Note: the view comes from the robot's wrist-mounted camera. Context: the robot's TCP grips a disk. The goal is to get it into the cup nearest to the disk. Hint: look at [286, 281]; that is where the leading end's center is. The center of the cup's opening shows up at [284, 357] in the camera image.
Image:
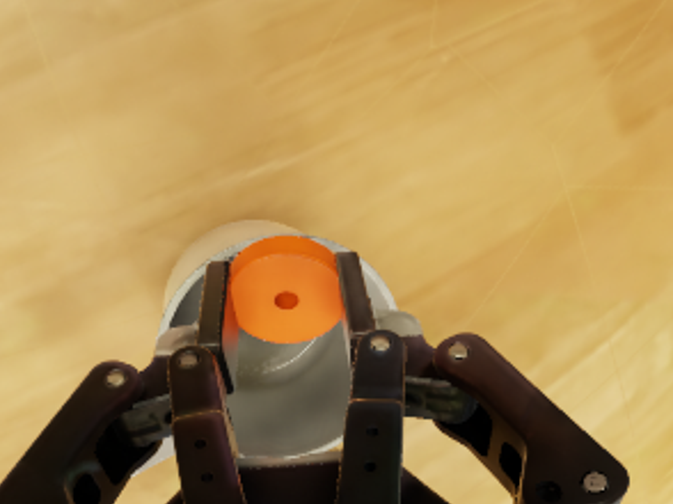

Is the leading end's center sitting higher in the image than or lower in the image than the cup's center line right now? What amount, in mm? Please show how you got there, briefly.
Leading end at [286, 281], cup at [284, 357]
Gap along the axis ≈ 8.9 mm
Pushed straight in, it lands at [279, 273]
Its miss has a component of 83.9 px toward the top of the picture
Scale that way ≈ 2.79 px/mm
Offset = 83.9 / 2.79 = 30.1 mm
So: Higher, 30.1 mm

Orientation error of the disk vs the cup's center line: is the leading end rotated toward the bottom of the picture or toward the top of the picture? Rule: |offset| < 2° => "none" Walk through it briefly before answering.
Leading end at [286, 281]
10 mm back along its center line: [286, 302]
If it were straight, that would be at [294, 290]
The difference has a component of 12.3 px toward the bottom of the picture
At about 3.13 px/mm, that's 12.3 / 3.13 = 3.9 mm
Its tail end leans asin(3.9 / 10) = 23° that way, so its leading end points toward the top of the picture
So: Up

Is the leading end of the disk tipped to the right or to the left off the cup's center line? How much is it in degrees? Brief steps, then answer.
Leading end at [286, 281]
10 mm back along its center line: [286, 302]
If it were straight, that would be at [294, 290]
The difference has a component of 6.6 px to the left
At about 3.25 px/mm, that's 6.6 / 3.25 = 2.0 mm
Its tail end leans asin(2.0 / 10) = 12° that way, so its leading end points to the right
So: Right, 12°
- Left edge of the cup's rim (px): [163, 367]
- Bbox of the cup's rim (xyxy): [164, 243, 395, 457]
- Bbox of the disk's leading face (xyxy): [227, 233, 344, 323]
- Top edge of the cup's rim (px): [281, 242]
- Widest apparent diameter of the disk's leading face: 117 px
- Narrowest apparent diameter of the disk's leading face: 89 px
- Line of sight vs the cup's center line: 27°
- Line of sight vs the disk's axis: 40°
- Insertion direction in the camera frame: [-0.34, 0.01, 0.94]
